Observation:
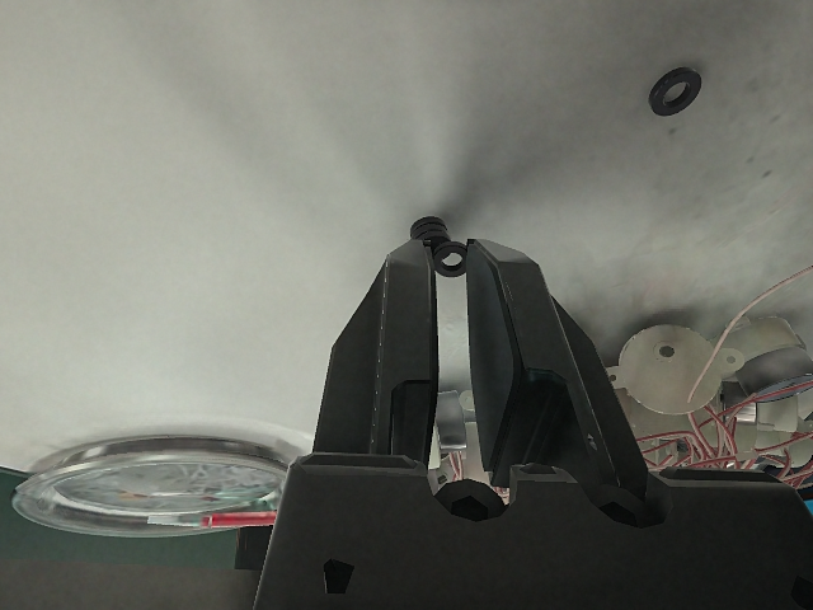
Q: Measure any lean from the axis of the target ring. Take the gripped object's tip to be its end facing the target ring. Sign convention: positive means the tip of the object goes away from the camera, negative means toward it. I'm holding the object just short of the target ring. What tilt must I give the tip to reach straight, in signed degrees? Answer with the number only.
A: -15
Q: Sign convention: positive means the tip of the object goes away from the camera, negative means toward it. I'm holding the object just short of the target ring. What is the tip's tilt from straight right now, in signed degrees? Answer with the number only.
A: 15
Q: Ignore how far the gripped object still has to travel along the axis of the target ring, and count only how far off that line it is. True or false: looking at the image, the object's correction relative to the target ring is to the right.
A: False
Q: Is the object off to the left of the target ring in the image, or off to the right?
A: It's off to the right.
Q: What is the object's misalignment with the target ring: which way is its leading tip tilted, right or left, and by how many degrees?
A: Right, 5 degrees
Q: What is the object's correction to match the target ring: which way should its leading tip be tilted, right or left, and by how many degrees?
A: Left, 5 degrees
